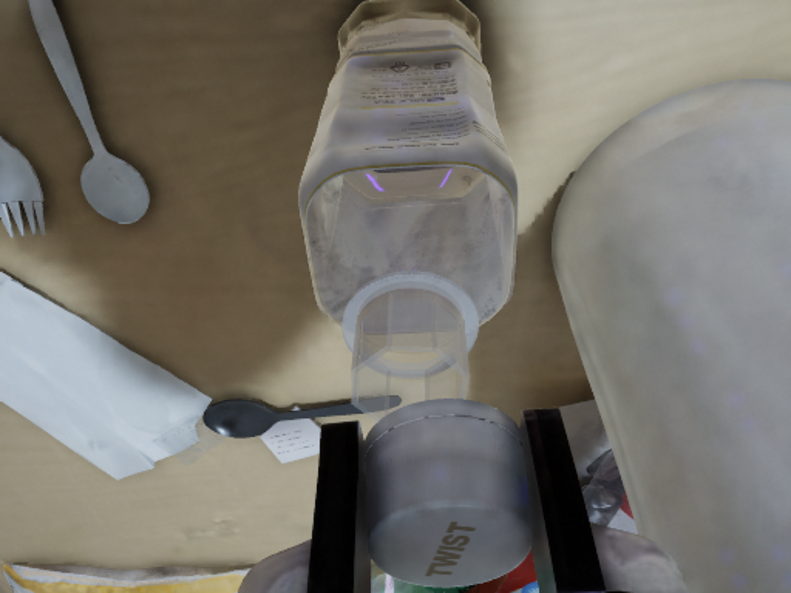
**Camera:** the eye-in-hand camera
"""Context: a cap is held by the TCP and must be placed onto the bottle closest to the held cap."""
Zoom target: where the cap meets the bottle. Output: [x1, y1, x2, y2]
[280, 293, 580, 593]
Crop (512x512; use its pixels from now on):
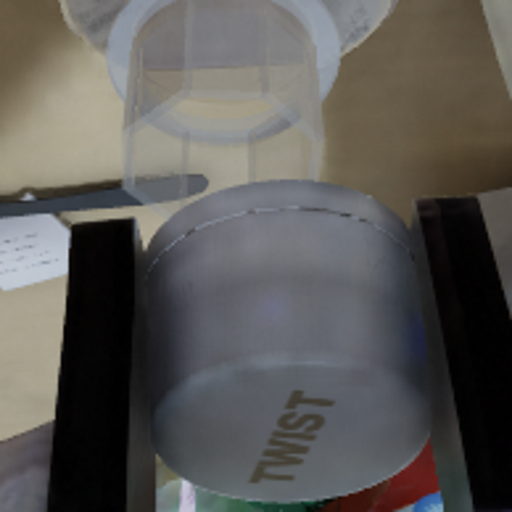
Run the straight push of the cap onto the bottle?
No. Swing the cap's rear end 4° closer to the camera, pivoting on its leading end. Shift the cap 7 mm left and 3 mm closer to the camera. Then push it straight on.
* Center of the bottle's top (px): (221, 164)
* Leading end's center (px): (279, 267)
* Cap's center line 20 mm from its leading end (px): (291, 426)
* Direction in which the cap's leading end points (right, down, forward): [-0.01, -0.66, 0.75]
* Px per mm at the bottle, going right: 7.9
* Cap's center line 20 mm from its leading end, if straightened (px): (286, 420)
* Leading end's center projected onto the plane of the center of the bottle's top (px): (275, 181)
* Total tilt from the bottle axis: 4°
